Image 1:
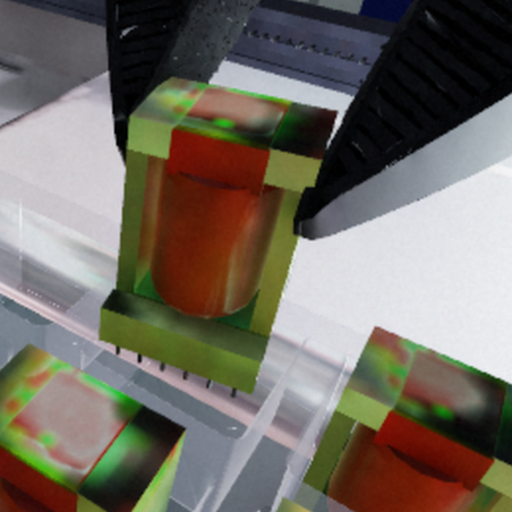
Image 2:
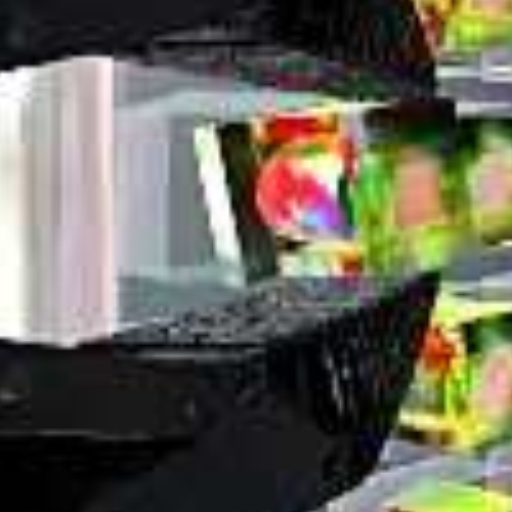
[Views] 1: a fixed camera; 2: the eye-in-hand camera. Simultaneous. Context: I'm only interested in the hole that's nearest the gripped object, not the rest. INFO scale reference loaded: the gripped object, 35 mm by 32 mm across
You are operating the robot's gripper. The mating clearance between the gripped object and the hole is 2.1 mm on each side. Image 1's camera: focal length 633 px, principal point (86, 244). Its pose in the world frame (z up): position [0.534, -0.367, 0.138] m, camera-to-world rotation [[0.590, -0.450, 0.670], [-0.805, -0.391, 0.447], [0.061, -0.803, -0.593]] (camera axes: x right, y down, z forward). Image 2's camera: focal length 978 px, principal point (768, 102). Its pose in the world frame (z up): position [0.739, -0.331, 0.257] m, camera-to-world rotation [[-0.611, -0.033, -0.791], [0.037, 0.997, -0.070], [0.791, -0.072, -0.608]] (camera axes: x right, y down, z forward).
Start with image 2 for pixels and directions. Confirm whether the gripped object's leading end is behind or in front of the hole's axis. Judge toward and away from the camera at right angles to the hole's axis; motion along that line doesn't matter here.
Behind
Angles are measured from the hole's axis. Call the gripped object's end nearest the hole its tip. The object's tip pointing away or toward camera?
toward
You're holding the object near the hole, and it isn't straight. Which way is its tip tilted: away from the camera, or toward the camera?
toward
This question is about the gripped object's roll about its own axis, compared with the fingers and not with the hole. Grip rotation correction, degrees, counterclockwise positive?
-11°
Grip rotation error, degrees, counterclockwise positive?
+11°
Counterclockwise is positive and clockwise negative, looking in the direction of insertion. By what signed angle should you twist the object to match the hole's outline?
-11°
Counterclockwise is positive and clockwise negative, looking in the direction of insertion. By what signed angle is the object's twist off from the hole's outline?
+11°
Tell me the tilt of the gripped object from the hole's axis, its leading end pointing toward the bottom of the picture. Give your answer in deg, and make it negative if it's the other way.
-1
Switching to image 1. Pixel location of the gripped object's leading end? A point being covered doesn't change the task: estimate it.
(195, 328)
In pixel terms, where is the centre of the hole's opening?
(197, 338)
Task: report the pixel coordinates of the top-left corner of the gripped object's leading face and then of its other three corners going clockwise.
(163, 271), (268, 303), (234, 398), (114, 354)
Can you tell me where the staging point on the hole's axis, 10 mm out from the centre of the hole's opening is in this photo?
(204, 305)
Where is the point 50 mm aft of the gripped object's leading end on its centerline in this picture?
(234, 124)
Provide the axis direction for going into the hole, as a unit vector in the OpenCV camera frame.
[-0.06, 0.80, 0.59]
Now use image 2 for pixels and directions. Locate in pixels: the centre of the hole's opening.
(268, 184)
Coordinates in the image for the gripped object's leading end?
(280, 186)
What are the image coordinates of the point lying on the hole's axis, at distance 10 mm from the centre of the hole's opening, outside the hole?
(290, 183)
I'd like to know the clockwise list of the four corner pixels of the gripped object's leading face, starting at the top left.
(194, 142), (334, 116), (355, 225), (219, 265)
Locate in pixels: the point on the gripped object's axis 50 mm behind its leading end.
(417, 184)
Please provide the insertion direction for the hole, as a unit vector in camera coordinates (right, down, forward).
[-0.79, 0.07, 0.61]
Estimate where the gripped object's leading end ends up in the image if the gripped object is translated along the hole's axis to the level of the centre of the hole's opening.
(272, 187)
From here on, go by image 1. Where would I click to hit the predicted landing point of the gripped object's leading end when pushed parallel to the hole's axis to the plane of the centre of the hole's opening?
(192, 339)
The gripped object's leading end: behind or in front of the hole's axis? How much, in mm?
In front, 0.7 mm
